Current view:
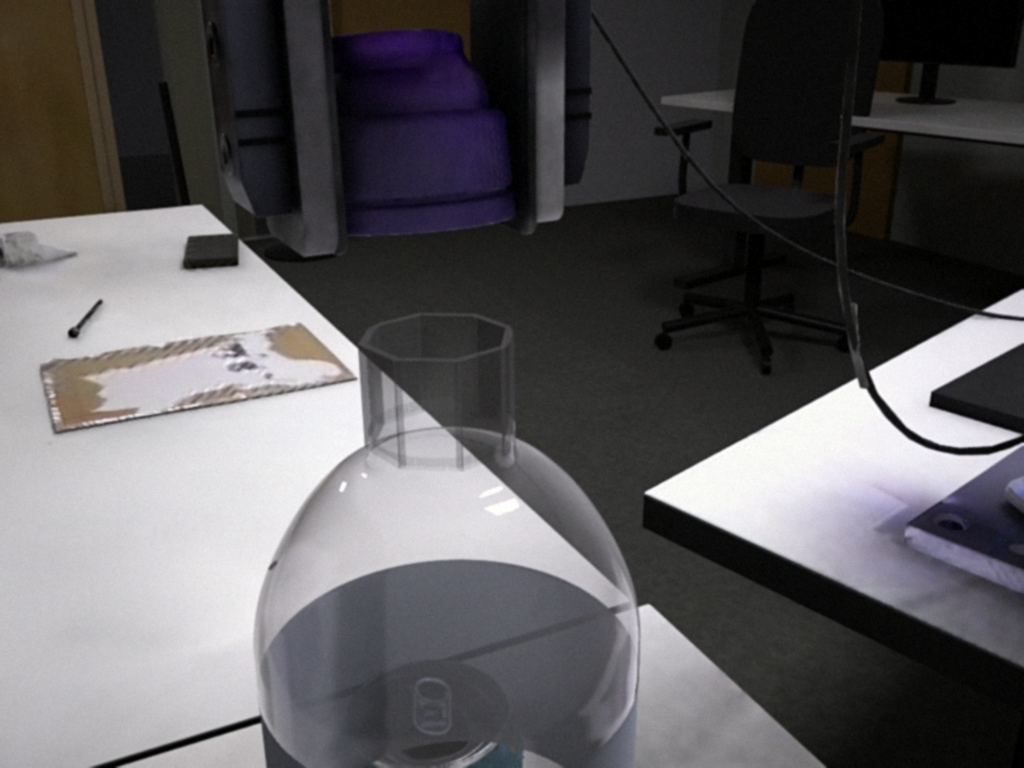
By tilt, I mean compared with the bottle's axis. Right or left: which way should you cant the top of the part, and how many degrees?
Right, 3 degrees
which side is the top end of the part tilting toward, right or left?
left
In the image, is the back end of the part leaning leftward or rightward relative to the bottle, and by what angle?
Leftward, 3°
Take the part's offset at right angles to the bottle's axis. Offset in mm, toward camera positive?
1.5 mm
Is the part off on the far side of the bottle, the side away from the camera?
No
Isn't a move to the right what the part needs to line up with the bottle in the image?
Yes
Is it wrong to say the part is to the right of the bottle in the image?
Yes
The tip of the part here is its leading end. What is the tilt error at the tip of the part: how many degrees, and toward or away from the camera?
7° toward the camera
